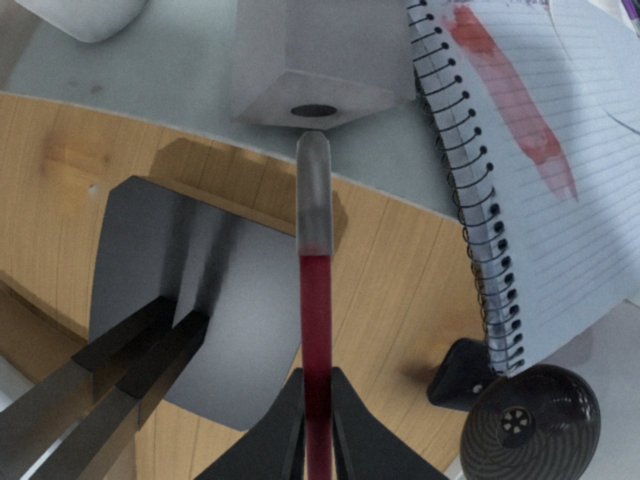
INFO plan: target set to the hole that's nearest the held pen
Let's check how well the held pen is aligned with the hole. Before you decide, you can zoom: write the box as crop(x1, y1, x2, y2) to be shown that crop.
crop(220, 70, 400, 250)
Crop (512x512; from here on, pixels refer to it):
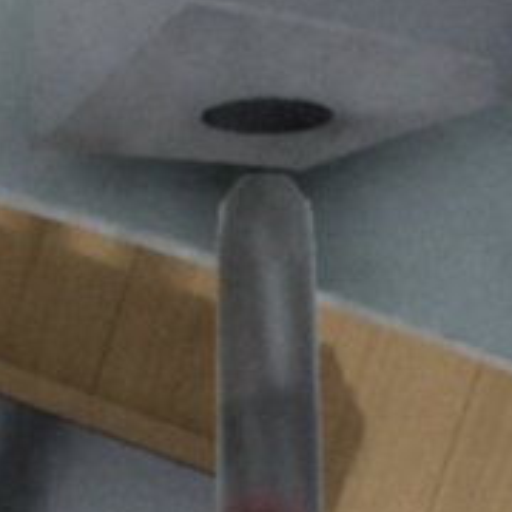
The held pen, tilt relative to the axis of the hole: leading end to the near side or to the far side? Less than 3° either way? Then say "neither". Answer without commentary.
far side
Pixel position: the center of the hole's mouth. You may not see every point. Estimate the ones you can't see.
(267, 117)
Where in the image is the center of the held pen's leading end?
(264, 176)
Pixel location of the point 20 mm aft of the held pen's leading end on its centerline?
(267, 342)
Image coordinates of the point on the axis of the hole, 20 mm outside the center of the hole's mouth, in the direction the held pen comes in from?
(270, 282)
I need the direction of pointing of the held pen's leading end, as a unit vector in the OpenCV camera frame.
[-0.02, -1.00, -0.01]
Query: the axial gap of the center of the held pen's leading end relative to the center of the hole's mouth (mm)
7.2 mm
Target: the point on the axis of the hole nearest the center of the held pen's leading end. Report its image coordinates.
(268, 175)
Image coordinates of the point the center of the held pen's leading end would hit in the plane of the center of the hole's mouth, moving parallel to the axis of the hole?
(263, 118)
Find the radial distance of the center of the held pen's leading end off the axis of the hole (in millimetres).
0.6 mm
